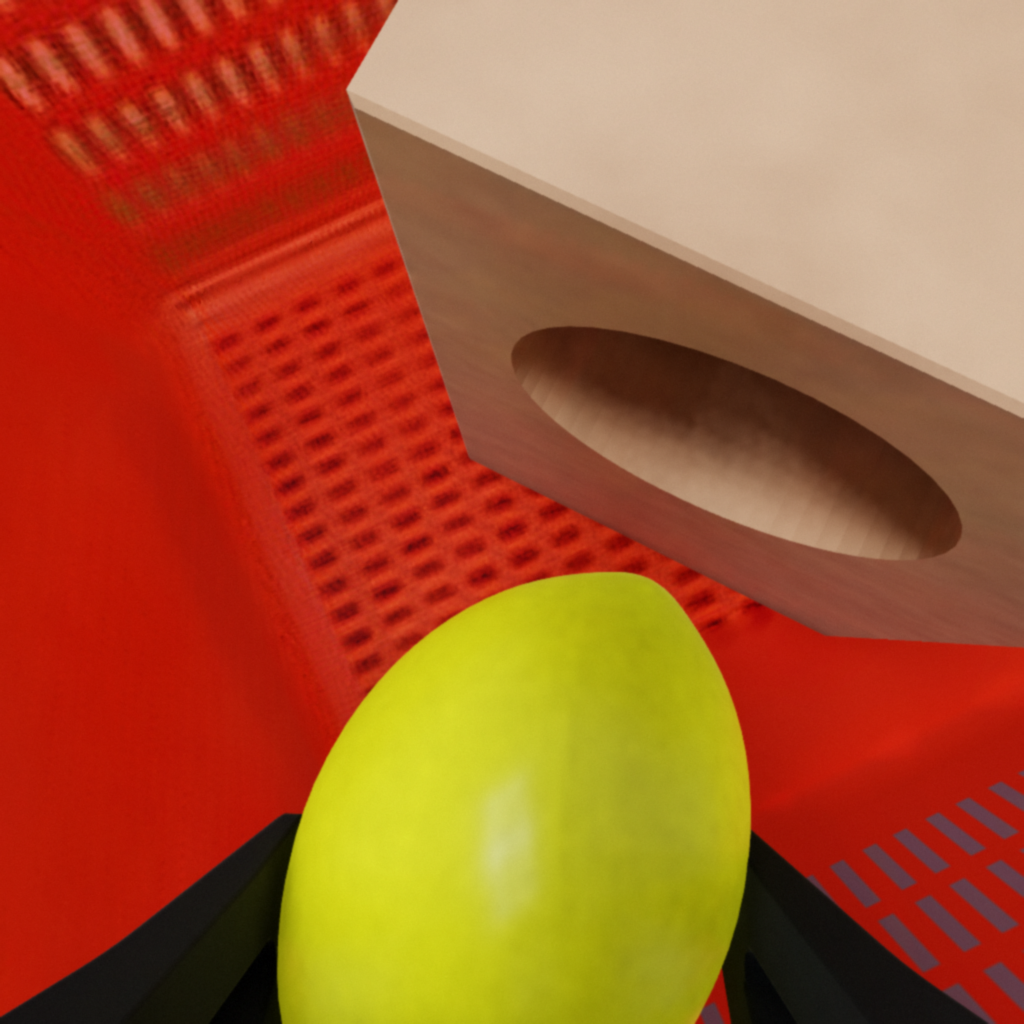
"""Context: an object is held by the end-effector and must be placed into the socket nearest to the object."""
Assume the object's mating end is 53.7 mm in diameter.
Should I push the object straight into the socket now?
No. Swing the object's tail end 5.5 deg toward the viewer, pivoting on its leading end. Move the object 3.7 mm toward the viewer. Then slide it straight in.

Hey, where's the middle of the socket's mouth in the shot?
(713, 456)

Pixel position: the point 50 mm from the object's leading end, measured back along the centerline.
(478, 928)

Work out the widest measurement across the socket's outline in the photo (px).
486 px

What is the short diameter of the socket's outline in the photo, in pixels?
146 px

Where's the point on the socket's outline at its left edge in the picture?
(513, 368)

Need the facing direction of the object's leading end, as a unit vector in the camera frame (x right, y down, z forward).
[0.45, -0.89, 0.02]

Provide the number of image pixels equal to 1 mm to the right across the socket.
8.0

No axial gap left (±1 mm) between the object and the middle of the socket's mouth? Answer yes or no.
no

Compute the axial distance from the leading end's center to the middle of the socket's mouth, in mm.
17.2 mm

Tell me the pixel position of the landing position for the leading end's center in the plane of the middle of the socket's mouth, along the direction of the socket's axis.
(706, 462)

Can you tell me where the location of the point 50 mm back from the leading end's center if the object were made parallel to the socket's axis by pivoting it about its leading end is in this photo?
(473, 945)
